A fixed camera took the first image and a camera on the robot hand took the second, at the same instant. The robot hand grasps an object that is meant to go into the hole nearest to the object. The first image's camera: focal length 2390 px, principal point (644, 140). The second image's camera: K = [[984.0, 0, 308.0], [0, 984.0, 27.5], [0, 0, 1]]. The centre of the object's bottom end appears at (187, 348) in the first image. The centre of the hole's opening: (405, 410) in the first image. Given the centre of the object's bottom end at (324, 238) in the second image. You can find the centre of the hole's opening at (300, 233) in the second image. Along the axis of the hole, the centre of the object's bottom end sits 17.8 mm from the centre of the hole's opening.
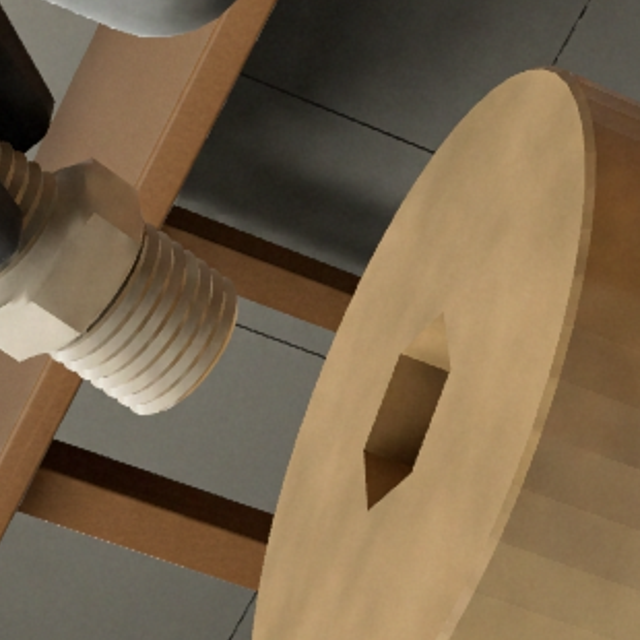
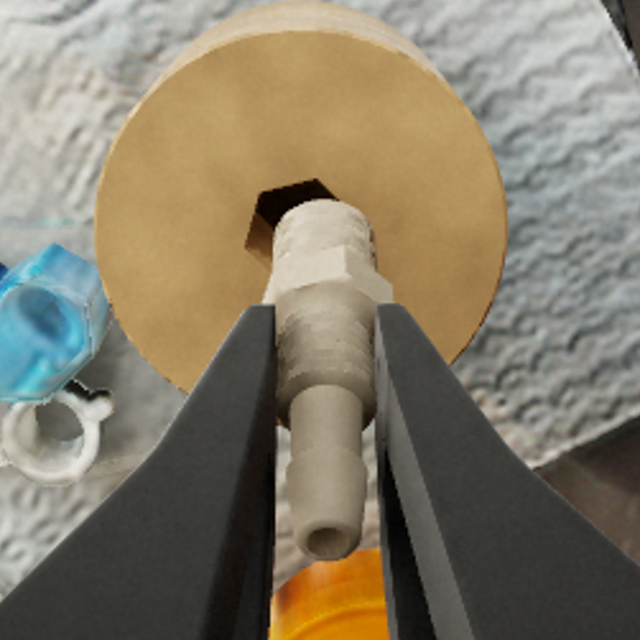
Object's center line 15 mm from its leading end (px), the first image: (46, 252)
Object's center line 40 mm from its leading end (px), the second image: (327, 500)
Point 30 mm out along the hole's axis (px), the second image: (298, 314)
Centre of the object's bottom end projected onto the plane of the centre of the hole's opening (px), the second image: (322, 199)
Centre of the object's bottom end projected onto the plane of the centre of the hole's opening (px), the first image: (380, 419)

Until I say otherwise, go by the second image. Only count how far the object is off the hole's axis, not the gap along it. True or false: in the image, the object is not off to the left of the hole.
True

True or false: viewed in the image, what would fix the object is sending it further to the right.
False

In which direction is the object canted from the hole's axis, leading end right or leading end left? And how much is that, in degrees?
Right, 1 deg

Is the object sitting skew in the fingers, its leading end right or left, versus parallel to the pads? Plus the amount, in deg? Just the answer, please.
0 deg

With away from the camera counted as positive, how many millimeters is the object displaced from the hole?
-5 mm

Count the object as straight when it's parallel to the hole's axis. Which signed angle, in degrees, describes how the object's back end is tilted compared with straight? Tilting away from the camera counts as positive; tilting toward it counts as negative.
+19°

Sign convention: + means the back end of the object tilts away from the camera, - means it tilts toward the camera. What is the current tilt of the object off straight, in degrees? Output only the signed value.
+19
